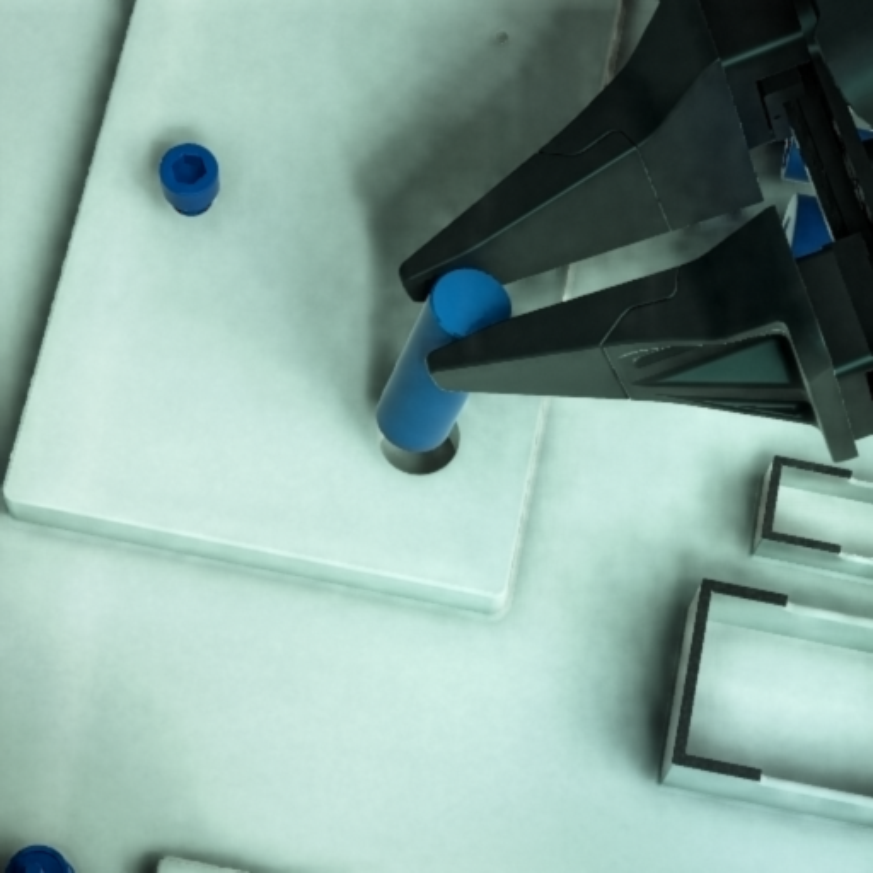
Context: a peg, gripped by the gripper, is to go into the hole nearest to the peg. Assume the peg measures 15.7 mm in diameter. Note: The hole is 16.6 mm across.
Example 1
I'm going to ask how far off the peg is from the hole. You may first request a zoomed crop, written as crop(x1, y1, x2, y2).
crop(250, 240, 540, 530)
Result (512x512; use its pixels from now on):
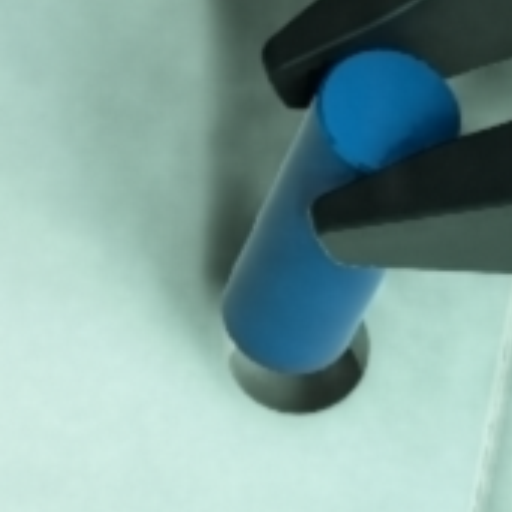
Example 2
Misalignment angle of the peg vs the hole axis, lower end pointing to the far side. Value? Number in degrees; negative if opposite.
-7
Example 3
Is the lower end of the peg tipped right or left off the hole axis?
left
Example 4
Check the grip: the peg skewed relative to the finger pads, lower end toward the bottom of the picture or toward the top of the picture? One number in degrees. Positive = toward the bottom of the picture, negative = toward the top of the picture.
-1
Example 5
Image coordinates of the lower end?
[287, 314]
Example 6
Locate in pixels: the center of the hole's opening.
[297, 345]
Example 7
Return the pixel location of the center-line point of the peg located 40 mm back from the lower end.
[369, 151]
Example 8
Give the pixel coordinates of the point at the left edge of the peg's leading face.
[220, 302]
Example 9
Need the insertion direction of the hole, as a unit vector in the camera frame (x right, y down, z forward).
[-0.04, 0.34, 0.94]
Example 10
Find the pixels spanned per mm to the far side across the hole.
8.0
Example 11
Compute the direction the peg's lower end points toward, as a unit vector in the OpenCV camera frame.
[-0.23, 0.43, 0.87]
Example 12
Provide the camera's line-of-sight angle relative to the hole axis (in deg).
20°
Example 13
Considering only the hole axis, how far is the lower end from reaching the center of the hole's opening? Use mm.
10 mm
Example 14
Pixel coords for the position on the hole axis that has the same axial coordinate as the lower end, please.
[300, 314]
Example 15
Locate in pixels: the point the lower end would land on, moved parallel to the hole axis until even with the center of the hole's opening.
[284, 345]
